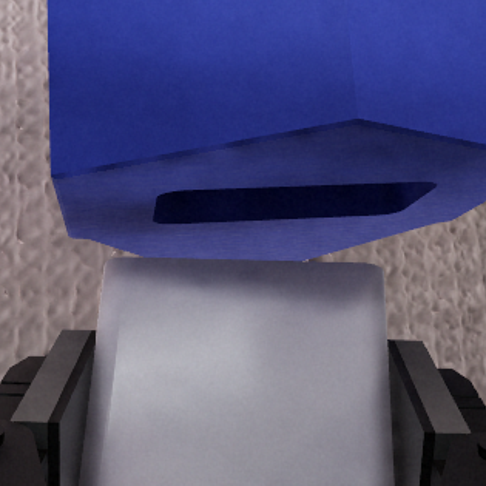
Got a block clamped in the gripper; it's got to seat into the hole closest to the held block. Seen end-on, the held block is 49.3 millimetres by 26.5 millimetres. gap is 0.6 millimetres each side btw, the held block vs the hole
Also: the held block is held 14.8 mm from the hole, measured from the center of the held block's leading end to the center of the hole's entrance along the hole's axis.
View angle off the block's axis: 68 degrees

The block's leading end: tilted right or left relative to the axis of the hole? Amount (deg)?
Right, 5 degrees
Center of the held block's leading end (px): (244, 288)
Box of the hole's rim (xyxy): [151, 180, 445, 225]

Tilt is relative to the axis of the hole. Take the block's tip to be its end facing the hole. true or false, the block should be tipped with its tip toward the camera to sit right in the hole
true

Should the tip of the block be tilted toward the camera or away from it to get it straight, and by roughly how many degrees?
Toward the camera, 15°
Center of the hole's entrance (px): (290, 204)

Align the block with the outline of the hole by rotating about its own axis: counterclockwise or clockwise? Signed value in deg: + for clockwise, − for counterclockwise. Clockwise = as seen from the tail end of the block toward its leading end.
8

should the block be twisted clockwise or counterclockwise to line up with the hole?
clockwise

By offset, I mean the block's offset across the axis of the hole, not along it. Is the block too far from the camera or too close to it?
Too far from the camera, by 2.7 mm.

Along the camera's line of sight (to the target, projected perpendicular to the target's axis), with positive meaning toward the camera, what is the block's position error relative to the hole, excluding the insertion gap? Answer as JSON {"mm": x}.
{"mm": -2.7}
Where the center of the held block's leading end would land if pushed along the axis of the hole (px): (239, 211)
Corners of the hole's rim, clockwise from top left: (157, 191), (445, 180), (397, 214), (151, 225)
